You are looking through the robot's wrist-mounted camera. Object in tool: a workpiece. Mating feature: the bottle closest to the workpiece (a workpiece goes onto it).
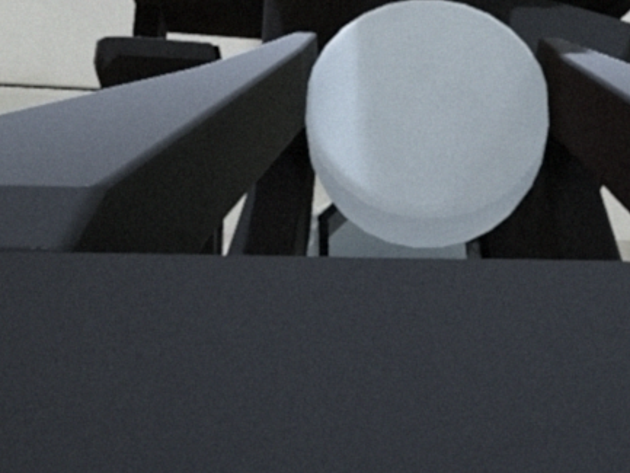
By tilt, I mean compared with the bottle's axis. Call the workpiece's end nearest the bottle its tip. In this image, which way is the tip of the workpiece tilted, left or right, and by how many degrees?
Right, 6.5 degrees
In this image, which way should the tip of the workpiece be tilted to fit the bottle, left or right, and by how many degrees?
Left, 6.5 degrees
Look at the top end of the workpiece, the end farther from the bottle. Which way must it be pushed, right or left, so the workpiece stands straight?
Right
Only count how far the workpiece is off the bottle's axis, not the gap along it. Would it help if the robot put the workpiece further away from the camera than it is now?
No
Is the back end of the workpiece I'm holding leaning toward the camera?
Yes.
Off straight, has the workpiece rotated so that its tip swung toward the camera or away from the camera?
Away from the camera
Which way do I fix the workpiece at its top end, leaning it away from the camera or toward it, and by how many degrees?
Away from the camera, 8.5°
